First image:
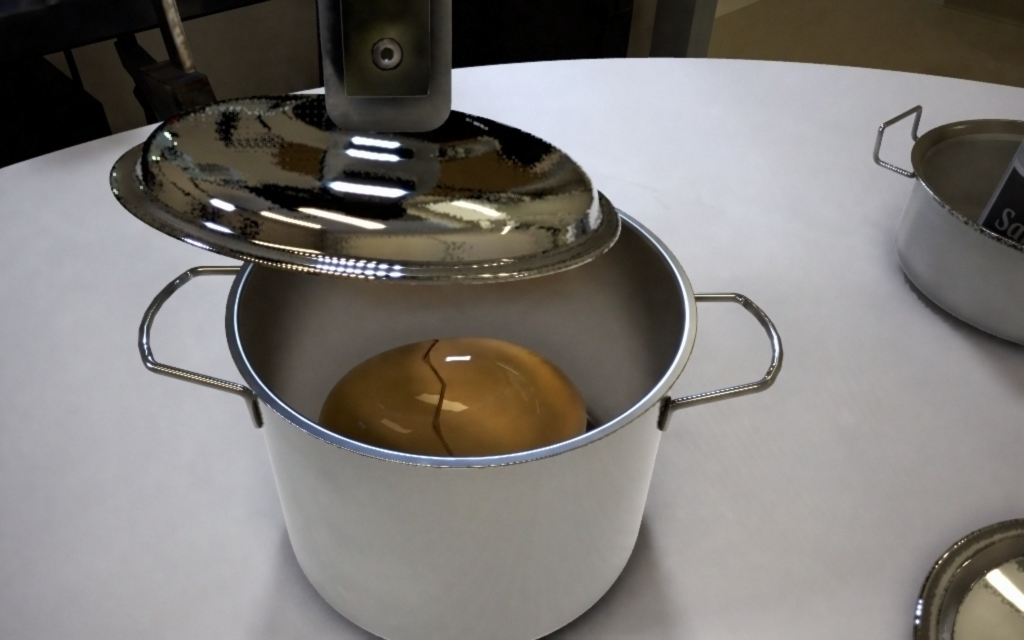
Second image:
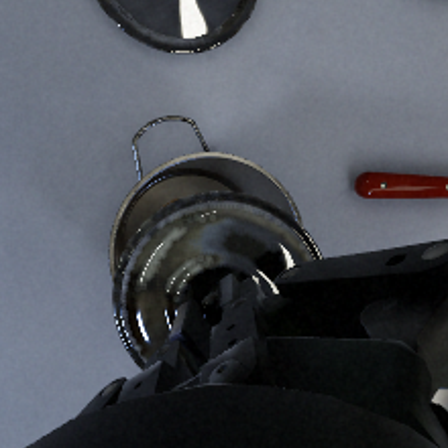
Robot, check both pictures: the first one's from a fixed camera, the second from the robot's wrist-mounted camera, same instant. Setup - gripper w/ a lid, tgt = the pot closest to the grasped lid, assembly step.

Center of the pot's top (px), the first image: [465, 286]
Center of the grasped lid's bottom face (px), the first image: [380, 184]
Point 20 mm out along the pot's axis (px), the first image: [464, 203]
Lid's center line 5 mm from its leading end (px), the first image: [382, 159]
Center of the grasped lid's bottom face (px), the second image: [221, 301]
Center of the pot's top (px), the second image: [213, 254]
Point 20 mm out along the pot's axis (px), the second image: [222, 259]
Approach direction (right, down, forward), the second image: [-0.26, -0.14, 0.96]
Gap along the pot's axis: 19.1 mm
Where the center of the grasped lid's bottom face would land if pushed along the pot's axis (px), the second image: [213, 292]
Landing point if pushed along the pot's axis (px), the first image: [387, 263]
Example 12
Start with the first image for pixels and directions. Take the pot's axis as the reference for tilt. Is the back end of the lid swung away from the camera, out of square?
Yes
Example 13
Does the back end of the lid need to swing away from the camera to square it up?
No
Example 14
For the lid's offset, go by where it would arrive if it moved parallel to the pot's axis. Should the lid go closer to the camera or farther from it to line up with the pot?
Closer
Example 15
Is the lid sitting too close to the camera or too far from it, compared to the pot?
Too far
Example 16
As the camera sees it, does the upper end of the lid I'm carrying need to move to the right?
No
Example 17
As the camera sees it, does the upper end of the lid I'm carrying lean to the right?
Yes
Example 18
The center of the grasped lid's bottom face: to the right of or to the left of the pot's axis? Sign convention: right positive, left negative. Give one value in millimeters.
-15.9
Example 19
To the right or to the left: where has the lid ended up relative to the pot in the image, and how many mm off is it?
To the left, 15.9 mm
